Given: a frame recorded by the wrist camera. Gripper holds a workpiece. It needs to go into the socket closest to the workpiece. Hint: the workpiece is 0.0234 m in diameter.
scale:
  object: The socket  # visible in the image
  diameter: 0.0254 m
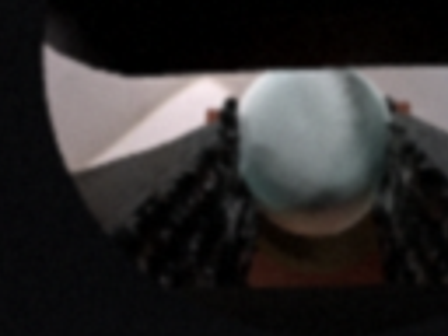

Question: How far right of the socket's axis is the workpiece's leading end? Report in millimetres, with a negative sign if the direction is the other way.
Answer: -0.3
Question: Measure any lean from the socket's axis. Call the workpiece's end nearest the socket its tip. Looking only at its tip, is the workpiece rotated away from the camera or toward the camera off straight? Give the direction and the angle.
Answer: Away from the camera, 14°
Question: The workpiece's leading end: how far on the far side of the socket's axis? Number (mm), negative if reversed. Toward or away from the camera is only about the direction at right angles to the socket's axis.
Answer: 2.0
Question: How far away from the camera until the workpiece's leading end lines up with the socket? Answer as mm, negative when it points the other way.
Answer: -2.0
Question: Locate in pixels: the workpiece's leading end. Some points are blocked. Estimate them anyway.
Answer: (315, 169)
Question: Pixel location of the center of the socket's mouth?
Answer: (317, 195)
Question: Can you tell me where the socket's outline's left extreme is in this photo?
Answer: (247, 197)
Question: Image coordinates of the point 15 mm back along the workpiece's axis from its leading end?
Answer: (313, 148)
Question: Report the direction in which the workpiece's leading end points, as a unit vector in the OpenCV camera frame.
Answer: [0.02, 0.17, 0.99]
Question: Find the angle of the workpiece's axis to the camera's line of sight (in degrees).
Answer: 12
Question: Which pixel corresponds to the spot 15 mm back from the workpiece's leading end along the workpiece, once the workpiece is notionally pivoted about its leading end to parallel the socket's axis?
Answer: (313, 127)
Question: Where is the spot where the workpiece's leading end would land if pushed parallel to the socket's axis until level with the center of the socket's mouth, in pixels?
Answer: (315, 185)
